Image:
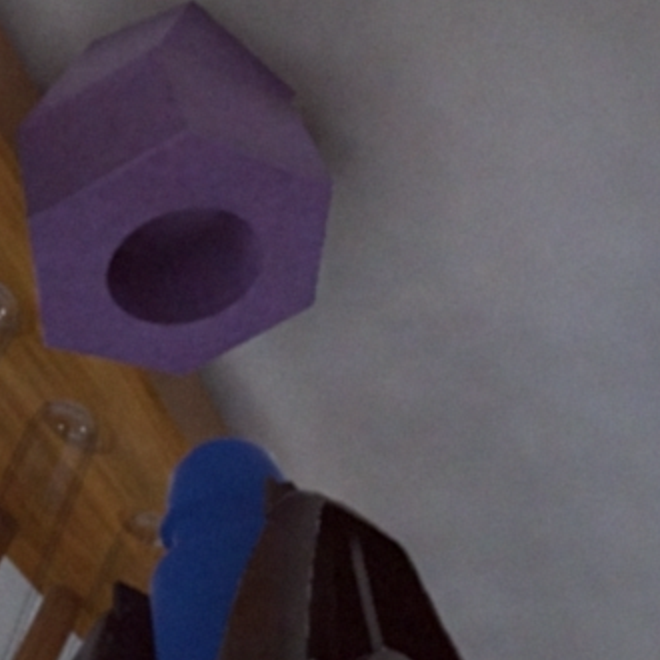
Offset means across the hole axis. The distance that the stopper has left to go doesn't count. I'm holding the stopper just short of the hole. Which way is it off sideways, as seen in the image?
Left.

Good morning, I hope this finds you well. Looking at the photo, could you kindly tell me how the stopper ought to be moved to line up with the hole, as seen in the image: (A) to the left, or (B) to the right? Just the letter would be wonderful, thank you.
B

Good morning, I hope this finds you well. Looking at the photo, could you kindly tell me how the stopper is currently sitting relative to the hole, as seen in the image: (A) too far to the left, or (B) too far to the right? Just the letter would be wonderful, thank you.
A

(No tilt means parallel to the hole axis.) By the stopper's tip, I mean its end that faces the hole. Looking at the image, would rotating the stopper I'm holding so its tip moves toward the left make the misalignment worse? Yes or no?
No

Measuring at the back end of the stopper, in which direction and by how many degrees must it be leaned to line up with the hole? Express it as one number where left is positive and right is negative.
-5°
